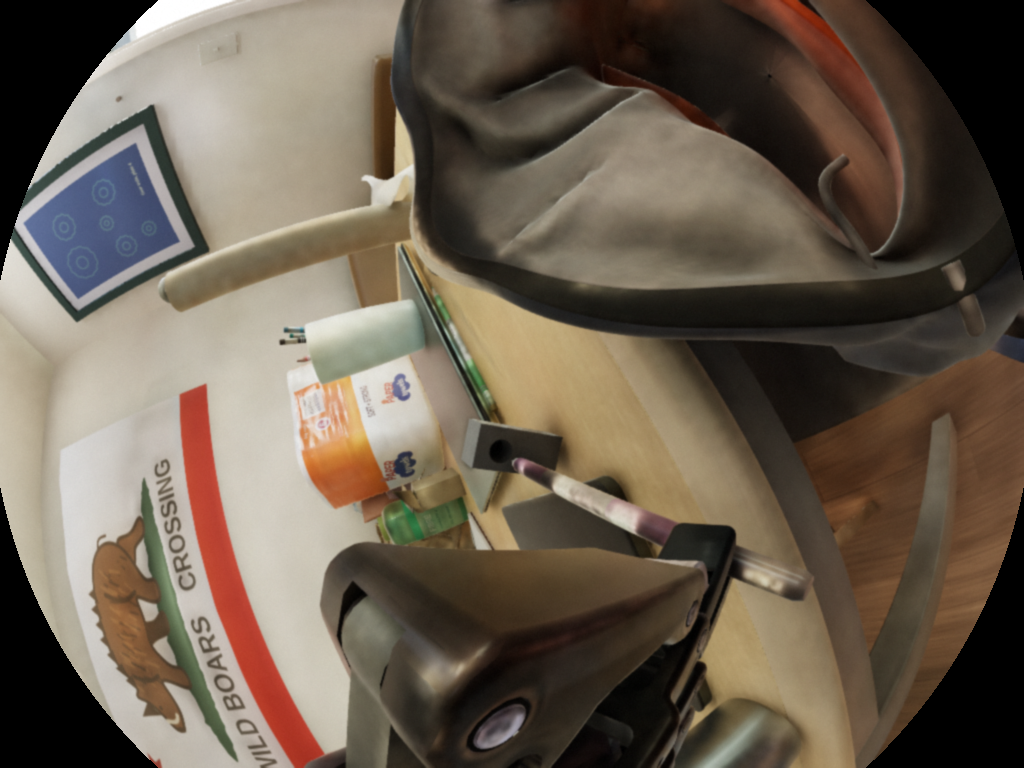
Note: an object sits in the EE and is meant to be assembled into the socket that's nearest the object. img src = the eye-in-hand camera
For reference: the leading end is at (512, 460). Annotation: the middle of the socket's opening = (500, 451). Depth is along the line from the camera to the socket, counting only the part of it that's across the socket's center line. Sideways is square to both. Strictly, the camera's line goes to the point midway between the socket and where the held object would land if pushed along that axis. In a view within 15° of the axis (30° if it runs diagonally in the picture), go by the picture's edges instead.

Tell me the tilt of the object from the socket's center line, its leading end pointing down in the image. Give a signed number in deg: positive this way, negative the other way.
1

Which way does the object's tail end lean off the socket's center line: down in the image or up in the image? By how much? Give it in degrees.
up, 1°

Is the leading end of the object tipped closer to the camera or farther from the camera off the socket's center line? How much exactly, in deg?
closer, 1°

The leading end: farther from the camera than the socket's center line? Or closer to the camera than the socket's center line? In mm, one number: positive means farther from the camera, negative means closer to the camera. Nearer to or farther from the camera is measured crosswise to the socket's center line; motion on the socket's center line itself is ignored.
10.2

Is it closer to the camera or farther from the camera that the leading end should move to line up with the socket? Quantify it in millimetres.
closer, 10.2 mm
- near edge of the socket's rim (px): (491, 445)

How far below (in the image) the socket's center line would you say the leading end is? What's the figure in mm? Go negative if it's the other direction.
1.7

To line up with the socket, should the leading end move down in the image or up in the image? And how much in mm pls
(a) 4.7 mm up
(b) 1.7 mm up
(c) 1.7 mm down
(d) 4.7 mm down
b
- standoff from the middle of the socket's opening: 0.2 mm
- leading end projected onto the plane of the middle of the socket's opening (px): (511, 460)
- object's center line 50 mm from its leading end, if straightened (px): (550, 482)
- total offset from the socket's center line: 10.3 mm
